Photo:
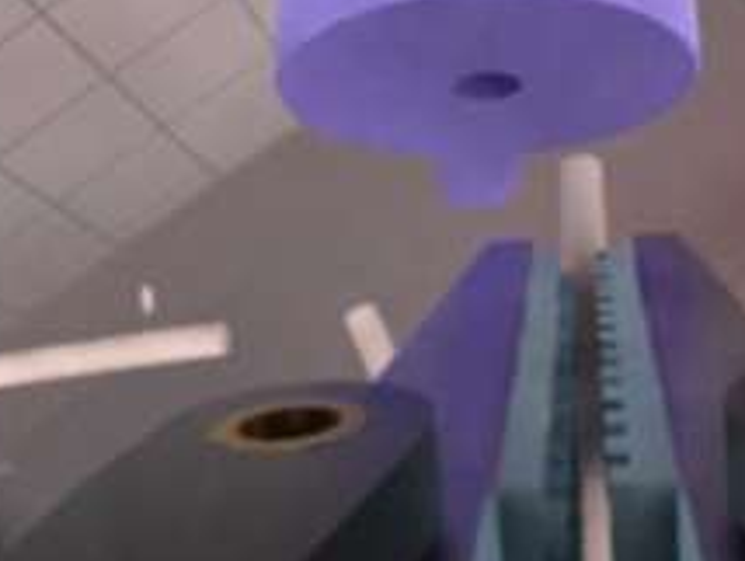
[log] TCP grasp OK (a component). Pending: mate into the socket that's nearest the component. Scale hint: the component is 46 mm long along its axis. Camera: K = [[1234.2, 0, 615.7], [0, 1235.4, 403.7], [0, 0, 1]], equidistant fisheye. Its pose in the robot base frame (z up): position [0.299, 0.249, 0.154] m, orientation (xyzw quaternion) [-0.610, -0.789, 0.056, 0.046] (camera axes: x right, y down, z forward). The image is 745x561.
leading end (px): (580, 159)
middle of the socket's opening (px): (487, 86)
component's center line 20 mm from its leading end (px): (589, 353)
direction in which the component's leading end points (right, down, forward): [-0.05, -0.99, 0.16]
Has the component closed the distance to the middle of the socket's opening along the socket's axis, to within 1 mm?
no
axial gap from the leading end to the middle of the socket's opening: 7.3 mm
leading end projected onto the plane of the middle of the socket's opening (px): (576, 92)
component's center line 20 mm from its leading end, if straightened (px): (592, 354)
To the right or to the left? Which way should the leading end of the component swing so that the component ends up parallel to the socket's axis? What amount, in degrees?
1° left
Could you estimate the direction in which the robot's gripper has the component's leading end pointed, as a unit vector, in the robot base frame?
[-0.95, -0.30, -0.02]
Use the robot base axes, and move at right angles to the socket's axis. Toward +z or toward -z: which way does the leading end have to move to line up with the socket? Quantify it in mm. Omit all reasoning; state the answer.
3.2 mm +z
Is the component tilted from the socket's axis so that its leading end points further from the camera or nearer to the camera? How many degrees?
1° further
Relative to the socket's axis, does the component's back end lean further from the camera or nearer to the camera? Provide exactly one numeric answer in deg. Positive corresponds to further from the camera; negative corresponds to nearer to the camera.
-1
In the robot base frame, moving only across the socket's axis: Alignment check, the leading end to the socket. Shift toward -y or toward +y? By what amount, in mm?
8.4 mm -y
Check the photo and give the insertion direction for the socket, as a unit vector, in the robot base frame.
[-0.95, -0.31, 0.00]
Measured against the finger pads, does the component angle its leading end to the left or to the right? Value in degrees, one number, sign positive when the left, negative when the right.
0
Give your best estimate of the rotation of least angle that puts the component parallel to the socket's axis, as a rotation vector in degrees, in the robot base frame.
[0, 1, 1]
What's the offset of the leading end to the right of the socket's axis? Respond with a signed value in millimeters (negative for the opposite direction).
8.9
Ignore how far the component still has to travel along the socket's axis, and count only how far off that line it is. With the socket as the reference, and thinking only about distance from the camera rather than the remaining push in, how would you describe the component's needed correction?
Closer to the camera
